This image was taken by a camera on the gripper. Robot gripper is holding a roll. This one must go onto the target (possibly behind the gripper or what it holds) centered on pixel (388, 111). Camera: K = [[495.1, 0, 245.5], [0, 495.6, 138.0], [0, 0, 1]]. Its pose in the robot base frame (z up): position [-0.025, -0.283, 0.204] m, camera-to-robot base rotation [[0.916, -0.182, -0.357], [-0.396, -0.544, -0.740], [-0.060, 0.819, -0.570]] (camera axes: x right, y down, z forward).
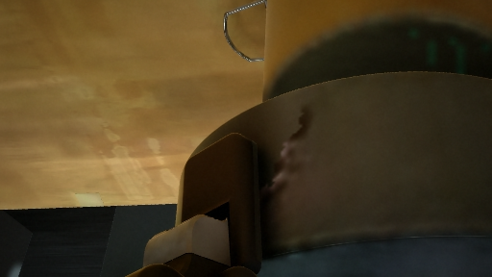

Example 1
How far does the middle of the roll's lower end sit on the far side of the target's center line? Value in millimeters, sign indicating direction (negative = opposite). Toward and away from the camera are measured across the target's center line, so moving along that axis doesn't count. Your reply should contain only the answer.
23
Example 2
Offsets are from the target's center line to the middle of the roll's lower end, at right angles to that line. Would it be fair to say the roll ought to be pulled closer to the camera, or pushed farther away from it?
pulled
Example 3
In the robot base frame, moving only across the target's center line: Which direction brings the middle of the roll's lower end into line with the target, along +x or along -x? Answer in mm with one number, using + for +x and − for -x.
14
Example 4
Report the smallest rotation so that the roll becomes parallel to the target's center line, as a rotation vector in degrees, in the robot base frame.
[-1, -3, 0]
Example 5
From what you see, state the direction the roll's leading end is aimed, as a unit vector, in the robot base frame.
[-0.05, 0.02, -1.00]
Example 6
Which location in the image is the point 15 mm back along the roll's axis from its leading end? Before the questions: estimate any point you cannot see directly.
(372, 234)
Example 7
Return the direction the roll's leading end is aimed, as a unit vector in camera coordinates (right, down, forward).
[0.01, -0.82, 0.57]
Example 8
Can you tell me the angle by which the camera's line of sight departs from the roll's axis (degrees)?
63
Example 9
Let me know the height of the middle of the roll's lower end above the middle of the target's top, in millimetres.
22
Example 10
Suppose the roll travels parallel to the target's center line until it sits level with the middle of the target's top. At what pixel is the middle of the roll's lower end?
(362, 149)
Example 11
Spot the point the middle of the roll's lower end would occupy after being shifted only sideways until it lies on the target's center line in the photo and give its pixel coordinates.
(394, 162)
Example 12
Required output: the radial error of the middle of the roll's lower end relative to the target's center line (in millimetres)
26
